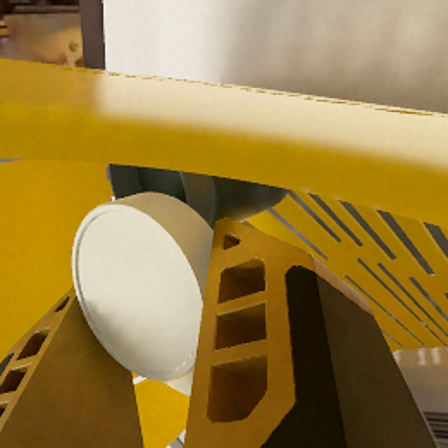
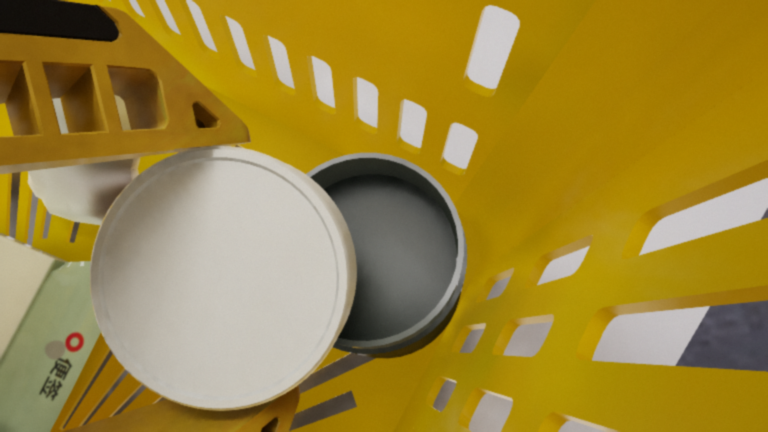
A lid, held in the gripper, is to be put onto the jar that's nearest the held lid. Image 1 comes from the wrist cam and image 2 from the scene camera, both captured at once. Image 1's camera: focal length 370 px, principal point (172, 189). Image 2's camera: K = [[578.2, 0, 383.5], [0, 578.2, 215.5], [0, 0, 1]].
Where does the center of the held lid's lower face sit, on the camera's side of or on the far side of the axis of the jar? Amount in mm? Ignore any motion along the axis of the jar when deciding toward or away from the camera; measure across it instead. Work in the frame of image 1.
4.1 mm to the camera's side
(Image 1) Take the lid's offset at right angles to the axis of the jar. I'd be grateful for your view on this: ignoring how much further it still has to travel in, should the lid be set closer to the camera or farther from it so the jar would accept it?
farther
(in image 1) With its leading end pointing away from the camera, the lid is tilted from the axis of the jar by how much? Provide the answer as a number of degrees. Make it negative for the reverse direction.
+15
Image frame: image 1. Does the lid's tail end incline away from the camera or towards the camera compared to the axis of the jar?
Towards
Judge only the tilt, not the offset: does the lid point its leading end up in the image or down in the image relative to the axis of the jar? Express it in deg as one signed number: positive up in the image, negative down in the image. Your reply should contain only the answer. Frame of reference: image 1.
-1
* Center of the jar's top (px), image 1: (144, 189)
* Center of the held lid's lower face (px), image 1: (161, 274)
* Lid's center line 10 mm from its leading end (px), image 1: (140, 286)
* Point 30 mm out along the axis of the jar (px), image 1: (64, 218)
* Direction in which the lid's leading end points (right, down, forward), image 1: [0.62, -0.18, 0.77]
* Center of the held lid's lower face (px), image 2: (238, 271)
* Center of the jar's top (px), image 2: (363, 245)
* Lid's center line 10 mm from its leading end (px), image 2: (225, 276)
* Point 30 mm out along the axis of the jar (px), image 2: (344, 212)
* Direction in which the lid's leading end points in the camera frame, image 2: [0.04, 0.00, 1.00]
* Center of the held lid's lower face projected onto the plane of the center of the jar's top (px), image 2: (251, 278)
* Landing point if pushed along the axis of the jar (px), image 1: (182, 263)
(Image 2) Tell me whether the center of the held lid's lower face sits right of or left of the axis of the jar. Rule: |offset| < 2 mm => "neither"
Left
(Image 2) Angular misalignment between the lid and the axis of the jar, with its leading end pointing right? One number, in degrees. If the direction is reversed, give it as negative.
-3
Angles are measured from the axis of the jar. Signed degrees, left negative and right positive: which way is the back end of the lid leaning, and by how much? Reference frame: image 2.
+3°
